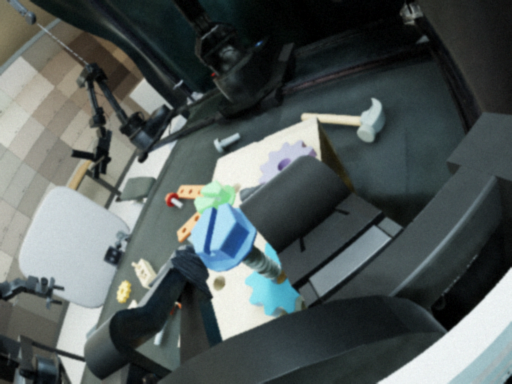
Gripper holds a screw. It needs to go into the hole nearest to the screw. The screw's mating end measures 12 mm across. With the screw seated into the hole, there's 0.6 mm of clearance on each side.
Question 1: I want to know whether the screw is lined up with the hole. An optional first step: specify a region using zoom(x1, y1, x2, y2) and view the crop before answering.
zoom(210, 200, 310, 300)
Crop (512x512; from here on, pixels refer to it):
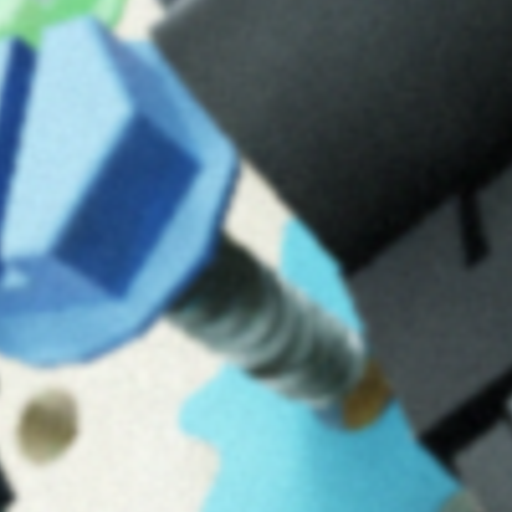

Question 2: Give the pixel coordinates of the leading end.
(329, 366)

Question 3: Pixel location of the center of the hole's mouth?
(353, 380)

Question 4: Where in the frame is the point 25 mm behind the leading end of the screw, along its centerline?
(218, 288)

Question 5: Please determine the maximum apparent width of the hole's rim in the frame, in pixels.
107

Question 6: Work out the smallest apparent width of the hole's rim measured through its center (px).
86

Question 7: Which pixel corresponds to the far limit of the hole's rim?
(316, 359)

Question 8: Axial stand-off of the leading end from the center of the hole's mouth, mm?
6 mm

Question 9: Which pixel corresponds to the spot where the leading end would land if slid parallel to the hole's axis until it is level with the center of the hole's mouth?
(353, 379)

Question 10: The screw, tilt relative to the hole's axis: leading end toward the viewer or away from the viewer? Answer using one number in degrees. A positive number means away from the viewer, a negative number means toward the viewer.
+2

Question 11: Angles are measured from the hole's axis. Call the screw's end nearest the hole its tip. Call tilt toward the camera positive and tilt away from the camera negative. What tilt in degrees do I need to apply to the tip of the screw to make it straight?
+2°

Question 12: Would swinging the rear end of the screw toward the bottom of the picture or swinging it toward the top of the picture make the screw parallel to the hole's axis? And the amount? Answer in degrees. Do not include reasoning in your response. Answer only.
3 deg down

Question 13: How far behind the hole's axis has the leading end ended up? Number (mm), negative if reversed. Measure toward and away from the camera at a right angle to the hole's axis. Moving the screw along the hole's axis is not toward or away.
0

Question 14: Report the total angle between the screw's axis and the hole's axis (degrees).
4
